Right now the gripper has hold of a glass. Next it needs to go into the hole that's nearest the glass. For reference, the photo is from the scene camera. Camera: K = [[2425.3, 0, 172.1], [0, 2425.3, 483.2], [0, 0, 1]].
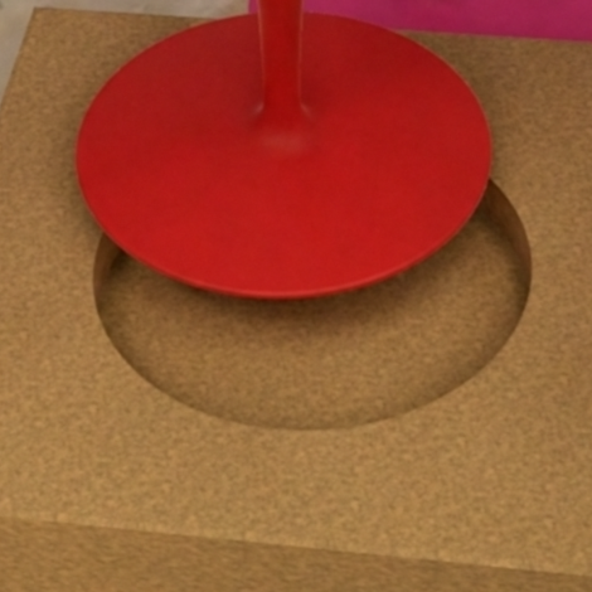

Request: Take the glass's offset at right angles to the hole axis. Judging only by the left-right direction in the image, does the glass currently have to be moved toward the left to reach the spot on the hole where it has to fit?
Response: No

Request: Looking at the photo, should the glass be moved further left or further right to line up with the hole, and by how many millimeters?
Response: Further right, 4.3 mm

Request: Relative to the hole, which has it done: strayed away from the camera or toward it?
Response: away
